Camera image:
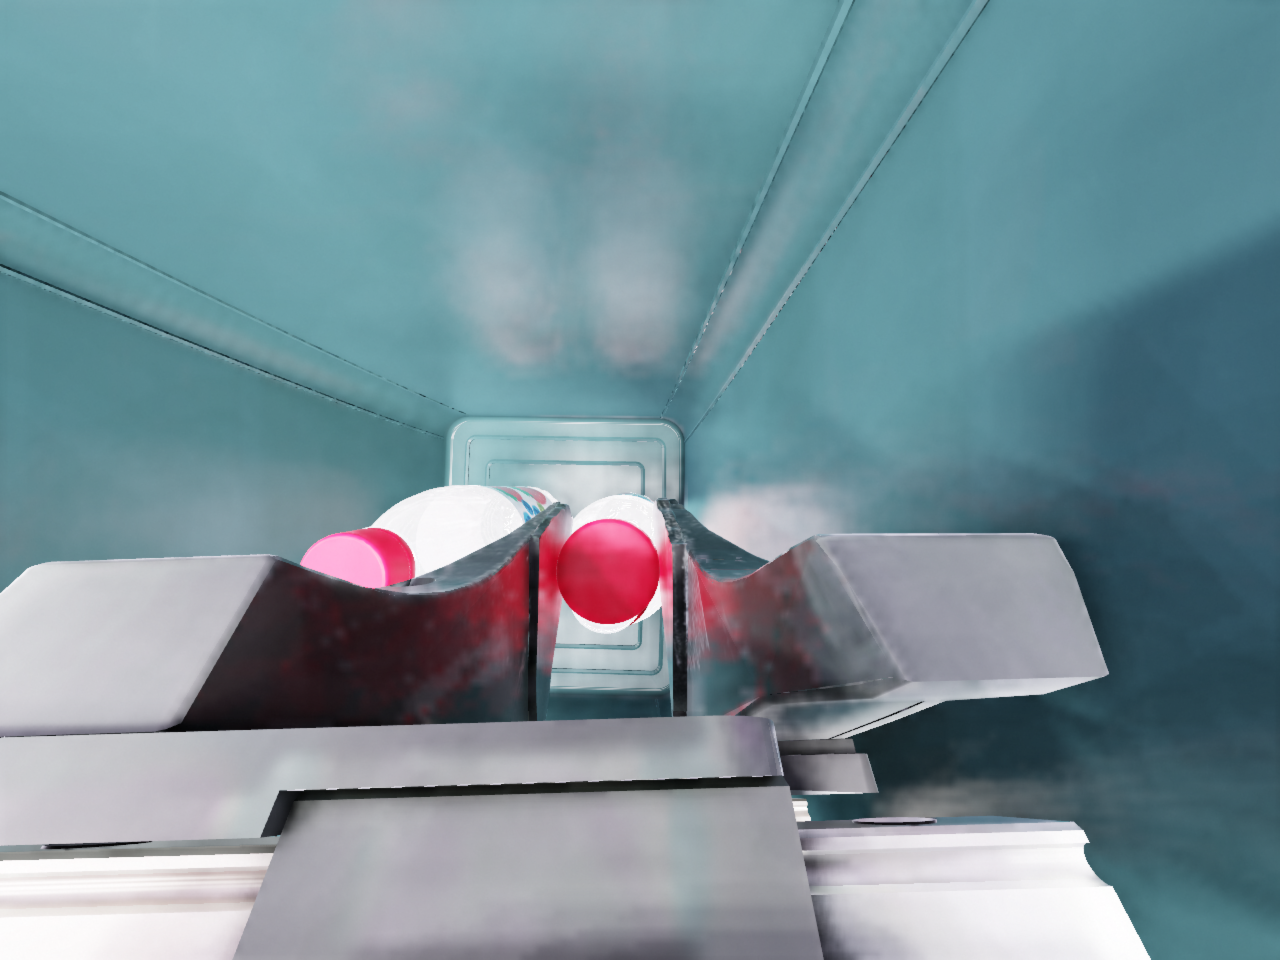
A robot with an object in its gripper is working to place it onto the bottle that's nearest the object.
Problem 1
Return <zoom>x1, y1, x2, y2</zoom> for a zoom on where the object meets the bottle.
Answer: <zoom>550, 490, 760, 700</zoom>
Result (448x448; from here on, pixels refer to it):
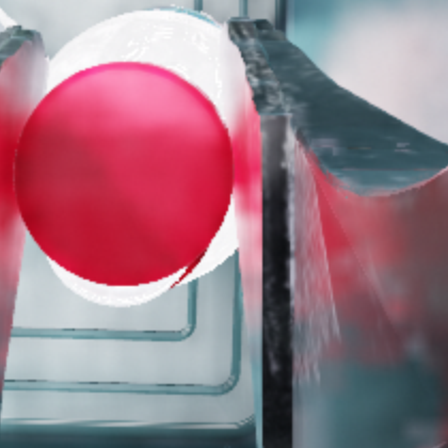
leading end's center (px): (131, 163)
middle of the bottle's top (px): (118, 228)
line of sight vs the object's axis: 7°
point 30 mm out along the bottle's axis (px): (94, 293)
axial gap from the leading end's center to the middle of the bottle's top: 3.2 mm
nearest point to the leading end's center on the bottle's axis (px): (116, 233)
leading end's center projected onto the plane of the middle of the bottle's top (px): (132, 159)
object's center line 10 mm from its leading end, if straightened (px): (125, 177)
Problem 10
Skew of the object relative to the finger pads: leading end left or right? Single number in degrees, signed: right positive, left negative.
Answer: +1
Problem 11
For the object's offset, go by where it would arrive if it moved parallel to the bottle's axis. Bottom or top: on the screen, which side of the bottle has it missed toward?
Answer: top
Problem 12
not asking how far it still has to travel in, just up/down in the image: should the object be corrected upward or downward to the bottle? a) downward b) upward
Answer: a
